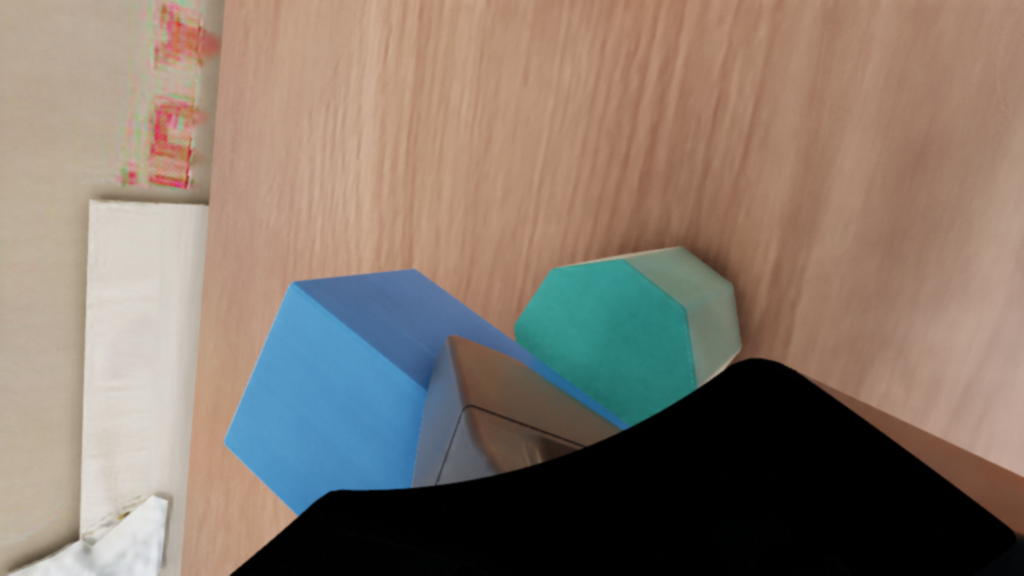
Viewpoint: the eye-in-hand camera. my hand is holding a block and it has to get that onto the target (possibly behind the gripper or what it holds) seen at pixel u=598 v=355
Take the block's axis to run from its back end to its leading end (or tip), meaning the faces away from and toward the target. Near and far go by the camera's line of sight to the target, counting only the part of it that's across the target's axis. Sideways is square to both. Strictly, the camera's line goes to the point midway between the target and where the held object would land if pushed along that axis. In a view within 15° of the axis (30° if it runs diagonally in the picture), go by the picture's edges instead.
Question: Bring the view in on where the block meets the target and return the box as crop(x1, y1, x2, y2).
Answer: crop(210, 16, 770, 576)
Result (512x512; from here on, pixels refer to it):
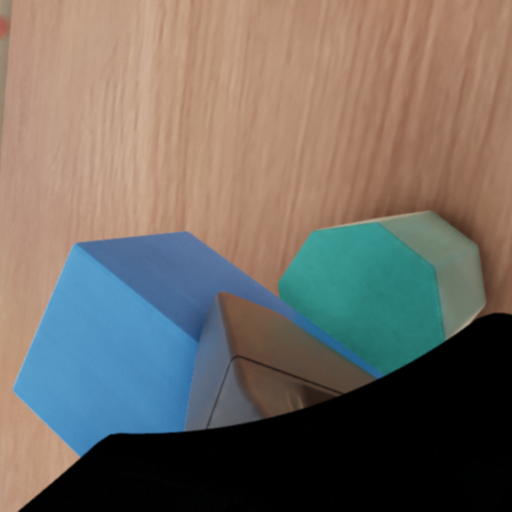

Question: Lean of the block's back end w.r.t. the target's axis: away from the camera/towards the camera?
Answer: Towards

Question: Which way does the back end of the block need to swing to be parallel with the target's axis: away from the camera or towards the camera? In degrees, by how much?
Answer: 3° away

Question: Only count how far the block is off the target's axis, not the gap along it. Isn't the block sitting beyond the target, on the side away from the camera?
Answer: Yes

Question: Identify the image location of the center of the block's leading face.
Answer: [276, 385]

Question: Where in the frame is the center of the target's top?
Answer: [355, 310]

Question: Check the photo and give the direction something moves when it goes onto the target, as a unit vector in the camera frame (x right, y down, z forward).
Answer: [0.49, -0.11, 0.86]

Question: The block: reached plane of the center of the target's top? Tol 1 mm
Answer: No

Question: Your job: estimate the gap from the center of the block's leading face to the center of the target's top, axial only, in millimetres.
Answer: 24

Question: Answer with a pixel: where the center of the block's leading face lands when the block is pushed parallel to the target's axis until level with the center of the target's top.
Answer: [332, 350]

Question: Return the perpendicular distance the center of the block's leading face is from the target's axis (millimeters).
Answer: 10
